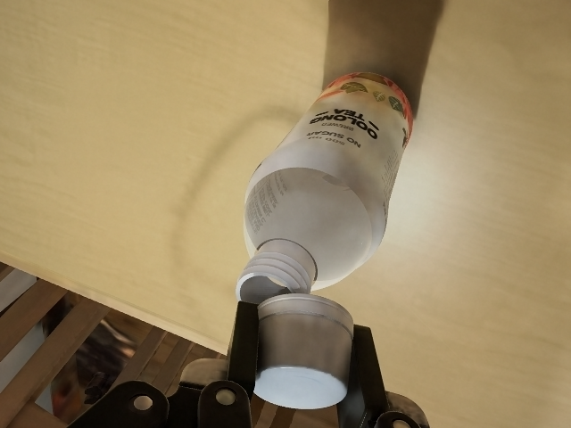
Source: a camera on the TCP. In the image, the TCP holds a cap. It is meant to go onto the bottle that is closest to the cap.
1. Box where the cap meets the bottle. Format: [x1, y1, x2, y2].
[140, 108, 460, 428]
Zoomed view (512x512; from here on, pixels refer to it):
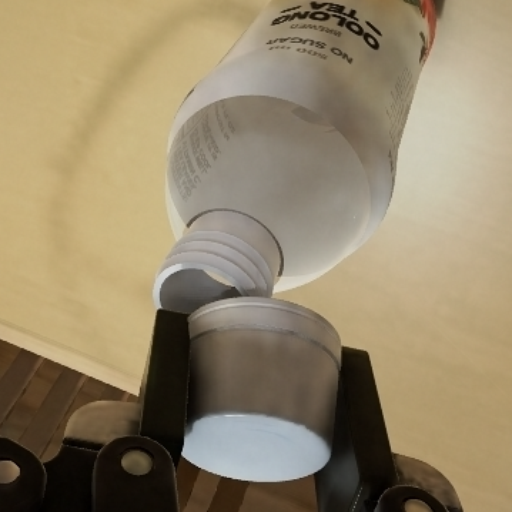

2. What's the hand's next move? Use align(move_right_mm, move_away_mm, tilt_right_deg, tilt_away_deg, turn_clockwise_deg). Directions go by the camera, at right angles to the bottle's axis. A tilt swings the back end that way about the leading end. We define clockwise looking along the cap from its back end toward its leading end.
align(-14.2, 11.5, -16, -11, 0)
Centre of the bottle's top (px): [203, 307]
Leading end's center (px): [260, 341]
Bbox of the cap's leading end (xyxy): [181, 295, 340, 380]
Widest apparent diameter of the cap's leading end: 160 px
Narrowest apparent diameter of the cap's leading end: 84 px
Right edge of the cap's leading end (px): [336, 357]
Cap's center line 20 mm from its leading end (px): [252, 434]
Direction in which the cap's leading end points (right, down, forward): [0.10, -0.72, 0.68]
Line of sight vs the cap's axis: 59.2 degrees
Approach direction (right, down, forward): [0.31, -0.49, 0.81]
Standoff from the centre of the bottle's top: 12.8 mm
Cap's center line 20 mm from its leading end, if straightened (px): [230, 414]
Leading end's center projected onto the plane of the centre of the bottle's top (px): [276, 301]
